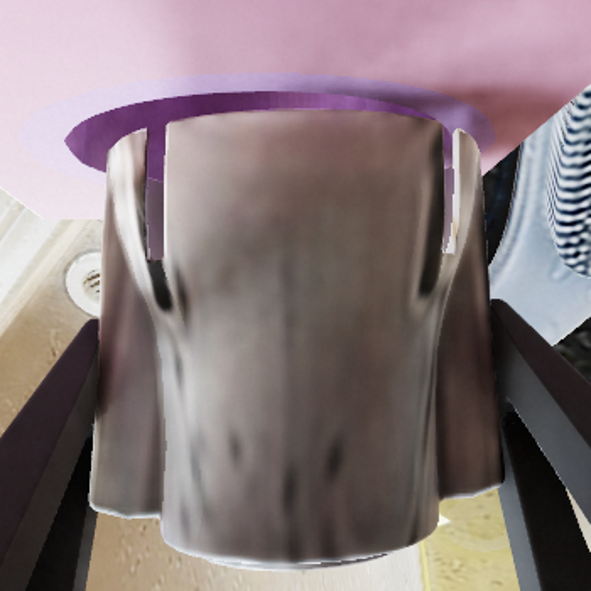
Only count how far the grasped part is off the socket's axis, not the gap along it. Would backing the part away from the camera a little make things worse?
No
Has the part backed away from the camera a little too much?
No
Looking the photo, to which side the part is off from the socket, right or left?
Right
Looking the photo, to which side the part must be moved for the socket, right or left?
Left
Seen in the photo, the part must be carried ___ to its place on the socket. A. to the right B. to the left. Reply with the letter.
B
